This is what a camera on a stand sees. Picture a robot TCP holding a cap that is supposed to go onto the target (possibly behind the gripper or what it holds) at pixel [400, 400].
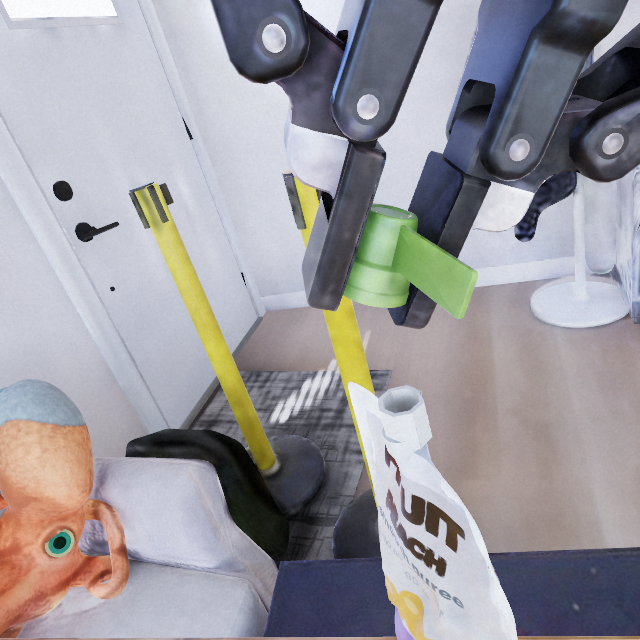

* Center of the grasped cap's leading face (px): [370, 292]
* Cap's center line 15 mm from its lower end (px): [384, 232]
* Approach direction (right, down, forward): [0.27, 0.85, 0.46]
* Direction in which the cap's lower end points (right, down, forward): [-0.17, 0.89, 0.42]
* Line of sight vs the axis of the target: 52°
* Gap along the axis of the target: 30.3 mm
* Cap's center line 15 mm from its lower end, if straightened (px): [355, 234]
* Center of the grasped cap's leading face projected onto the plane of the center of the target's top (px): [395, 391]

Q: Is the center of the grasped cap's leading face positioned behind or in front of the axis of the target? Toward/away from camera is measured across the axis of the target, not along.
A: Behind

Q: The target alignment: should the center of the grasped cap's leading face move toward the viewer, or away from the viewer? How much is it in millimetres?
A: 4.2 mm toward

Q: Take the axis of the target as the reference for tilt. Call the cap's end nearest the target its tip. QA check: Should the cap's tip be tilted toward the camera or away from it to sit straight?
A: The tip should be tilted 3° away from the camera.

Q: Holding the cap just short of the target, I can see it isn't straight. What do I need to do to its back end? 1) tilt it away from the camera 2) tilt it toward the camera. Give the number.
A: 2

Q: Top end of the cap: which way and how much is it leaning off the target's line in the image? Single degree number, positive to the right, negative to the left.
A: 25°

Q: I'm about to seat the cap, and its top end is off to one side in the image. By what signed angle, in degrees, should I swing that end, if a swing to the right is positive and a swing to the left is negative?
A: -25°
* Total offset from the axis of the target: 4.2 mm
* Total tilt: 26°
